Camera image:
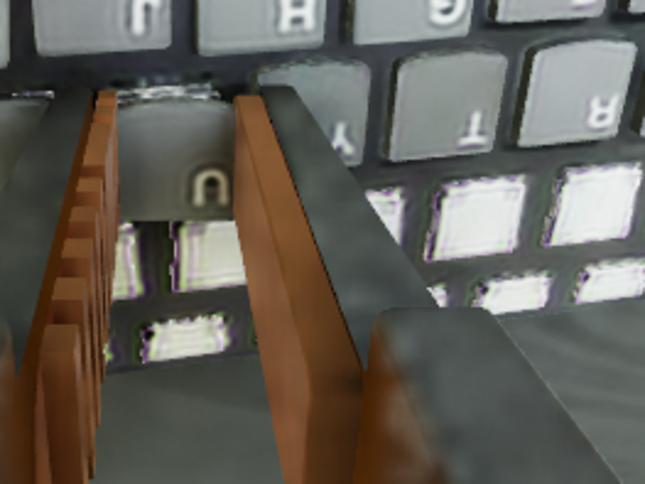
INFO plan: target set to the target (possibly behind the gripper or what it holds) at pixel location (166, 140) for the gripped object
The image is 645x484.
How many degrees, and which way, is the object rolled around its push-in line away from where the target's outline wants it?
2° clockwise.
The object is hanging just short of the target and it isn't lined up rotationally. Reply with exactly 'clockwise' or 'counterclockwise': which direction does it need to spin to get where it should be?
counterclockwise
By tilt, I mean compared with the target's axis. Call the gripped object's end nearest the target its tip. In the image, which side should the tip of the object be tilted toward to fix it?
Left
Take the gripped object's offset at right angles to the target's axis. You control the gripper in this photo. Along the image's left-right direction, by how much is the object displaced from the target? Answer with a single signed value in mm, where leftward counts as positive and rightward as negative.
-0.6 mm
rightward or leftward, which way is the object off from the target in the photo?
rightward
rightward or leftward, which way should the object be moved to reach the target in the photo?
leftward
